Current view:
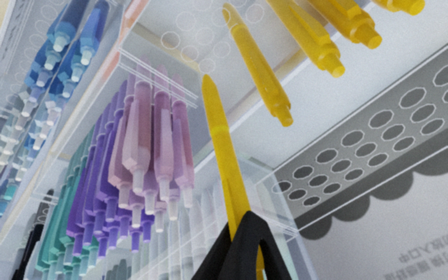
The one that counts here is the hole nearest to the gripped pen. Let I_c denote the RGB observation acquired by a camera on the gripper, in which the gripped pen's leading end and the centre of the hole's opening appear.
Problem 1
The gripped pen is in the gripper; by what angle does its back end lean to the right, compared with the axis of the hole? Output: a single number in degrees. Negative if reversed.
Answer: 1

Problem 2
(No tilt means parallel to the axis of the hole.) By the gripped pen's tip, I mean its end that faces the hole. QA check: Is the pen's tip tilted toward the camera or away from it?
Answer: The tip is tilted 10° toward the camera.

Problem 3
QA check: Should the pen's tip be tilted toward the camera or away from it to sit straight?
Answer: The tip should be tilted 10° away from the camera.

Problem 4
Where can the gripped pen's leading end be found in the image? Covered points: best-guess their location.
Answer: [205, 75]

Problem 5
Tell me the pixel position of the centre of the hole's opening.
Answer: [206, 66]

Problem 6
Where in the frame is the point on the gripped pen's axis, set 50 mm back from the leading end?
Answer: [219, 130]

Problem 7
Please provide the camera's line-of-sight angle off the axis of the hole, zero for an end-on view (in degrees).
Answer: 32°

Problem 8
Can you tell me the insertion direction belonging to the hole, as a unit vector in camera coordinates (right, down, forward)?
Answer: [-0.17, -0.71, 0.68]

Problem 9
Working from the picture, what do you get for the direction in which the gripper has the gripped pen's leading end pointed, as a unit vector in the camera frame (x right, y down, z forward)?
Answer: [-0.21, -0.82, 0.54]

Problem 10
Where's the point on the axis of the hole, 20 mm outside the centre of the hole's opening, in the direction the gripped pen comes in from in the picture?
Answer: [210, 81]

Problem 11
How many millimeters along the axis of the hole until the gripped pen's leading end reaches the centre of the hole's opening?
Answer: 10 mm

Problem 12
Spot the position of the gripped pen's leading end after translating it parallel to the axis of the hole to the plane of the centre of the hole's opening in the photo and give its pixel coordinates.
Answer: [204, 67]

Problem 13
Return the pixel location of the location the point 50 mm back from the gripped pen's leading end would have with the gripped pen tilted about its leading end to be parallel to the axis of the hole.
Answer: [216, 121]
